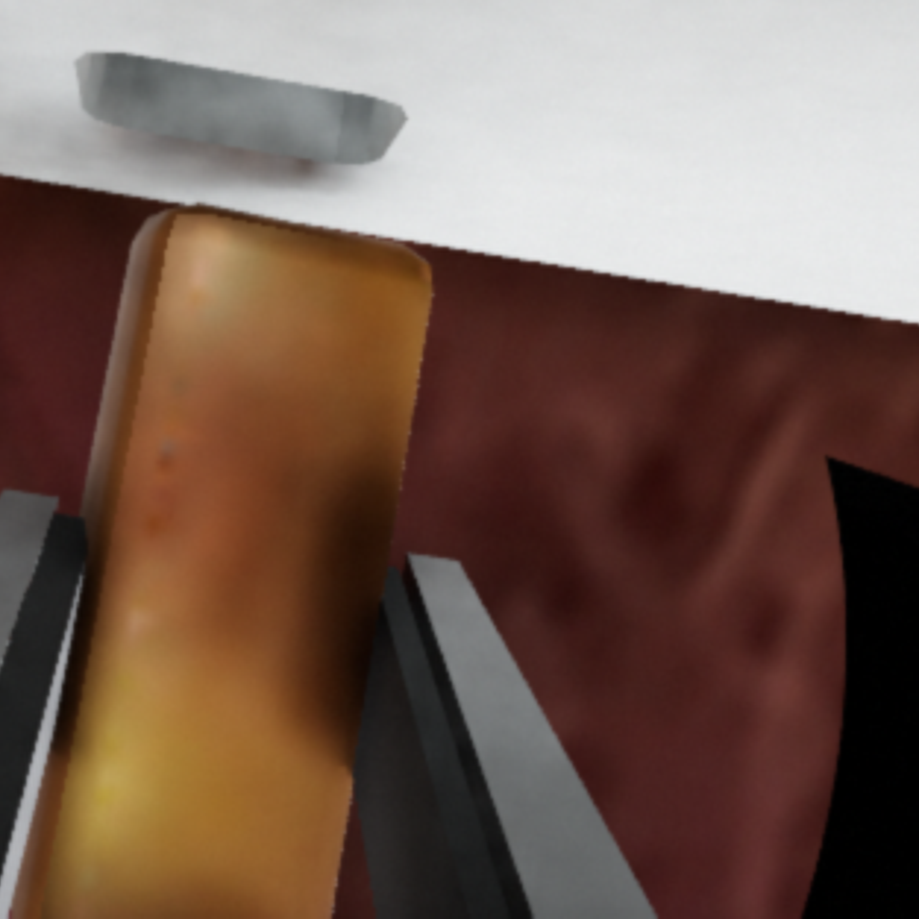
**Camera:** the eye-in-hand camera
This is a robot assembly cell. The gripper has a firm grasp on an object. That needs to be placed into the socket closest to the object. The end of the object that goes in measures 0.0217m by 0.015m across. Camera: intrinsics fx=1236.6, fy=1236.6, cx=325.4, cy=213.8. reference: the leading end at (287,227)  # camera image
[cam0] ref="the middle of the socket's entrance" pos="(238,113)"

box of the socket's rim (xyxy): [71, 43, 418, 170]
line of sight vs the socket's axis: 71°
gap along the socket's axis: 6.5 mm
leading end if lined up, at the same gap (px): (225,198)
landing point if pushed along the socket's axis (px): (298,147)
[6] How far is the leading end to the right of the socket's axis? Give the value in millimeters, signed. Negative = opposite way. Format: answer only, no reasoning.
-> 4.9
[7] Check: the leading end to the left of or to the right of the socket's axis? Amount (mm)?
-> 4.9 mm right
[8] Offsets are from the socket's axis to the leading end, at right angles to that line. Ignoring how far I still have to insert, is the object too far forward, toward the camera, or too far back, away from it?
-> It's too far back.
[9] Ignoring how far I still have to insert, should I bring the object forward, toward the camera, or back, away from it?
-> I should bring it forward.
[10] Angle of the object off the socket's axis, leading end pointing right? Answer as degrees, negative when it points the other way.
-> 2
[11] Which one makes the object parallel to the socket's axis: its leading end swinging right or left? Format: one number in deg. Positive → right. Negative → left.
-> -2
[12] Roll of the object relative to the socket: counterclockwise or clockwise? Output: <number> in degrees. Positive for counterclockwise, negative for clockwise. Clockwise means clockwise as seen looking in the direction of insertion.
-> -11
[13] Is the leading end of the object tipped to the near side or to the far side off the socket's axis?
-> near side
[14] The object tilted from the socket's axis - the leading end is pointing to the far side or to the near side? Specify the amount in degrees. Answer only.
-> 8° to the near side
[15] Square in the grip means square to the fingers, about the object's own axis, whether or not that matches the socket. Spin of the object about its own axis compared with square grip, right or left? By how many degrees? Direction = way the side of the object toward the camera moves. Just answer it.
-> 10° right
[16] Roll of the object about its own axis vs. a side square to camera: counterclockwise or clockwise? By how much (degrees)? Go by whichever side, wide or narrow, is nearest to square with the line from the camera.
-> 15° clockwise
